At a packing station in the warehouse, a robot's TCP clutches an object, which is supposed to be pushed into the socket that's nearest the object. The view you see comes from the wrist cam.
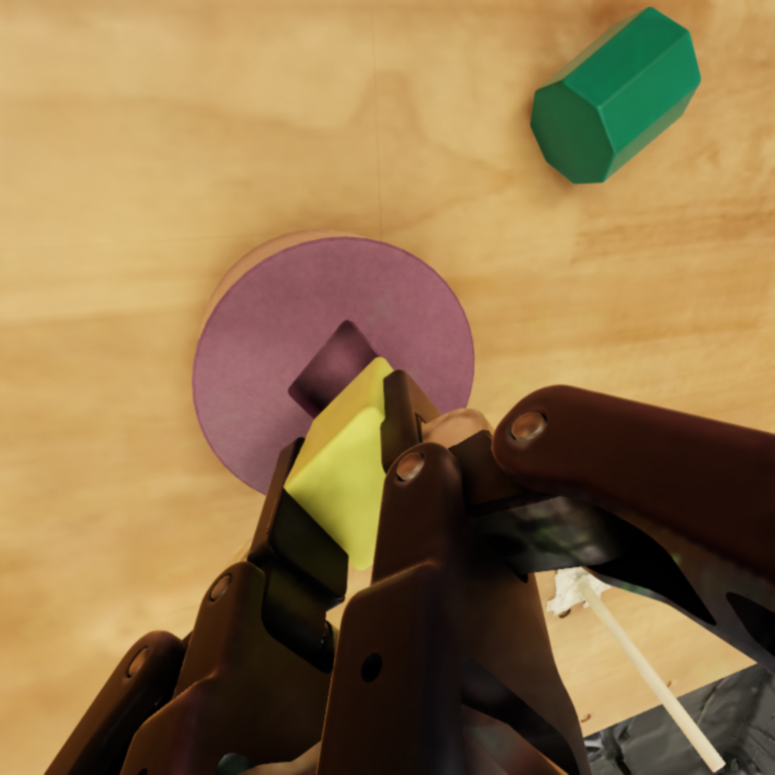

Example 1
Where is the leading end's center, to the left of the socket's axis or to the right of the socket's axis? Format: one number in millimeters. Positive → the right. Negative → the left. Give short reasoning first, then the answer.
Leading end at [375, 426], socket at [346, 386]
Gap along the axis ≈ 22.7 mm
Pushed straight in, it lands at [356, 396]
Its miss has a component of 8.8 px to the right
Scale that way ≈ 3.02 px/mm
Offset = 8.8 / 3.02 = 2.9 mm
Final answer: 2.9

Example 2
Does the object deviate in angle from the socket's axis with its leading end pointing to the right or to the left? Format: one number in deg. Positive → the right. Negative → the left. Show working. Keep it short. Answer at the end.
Leading end at [375, 426]
30 mm back along its center line: [365, 484]
If it were straight, that would be at [414, 484]
The difference has a component of 46.8 px to the left
At about 4.32 px/mm, that's 46.8 / 4.32 = 10.8 mm
Its rear end leans asin(10.8 / 30) = 21° that way, so its leading end points to the right
Final answer: 21

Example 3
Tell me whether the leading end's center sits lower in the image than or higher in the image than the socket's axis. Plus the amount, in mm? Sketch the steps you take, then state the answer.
Leading end at [375, 426], socket at [346, 386]
Gap along the axis ≈ 22.7 mm
Pushed straight in, it lands at [356, 396]
Its miss has a component of 10.2 px toward the bottom of the picture
Scale that way ≈ 2.85 px/mm
Offset = 10.2 / 2.85 = 3.6 mm
Final answer: Lower, 3.6 mm
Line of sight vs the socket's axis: 25 deg
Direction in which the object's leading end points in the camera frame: [0.06, -0.35, 0.93]
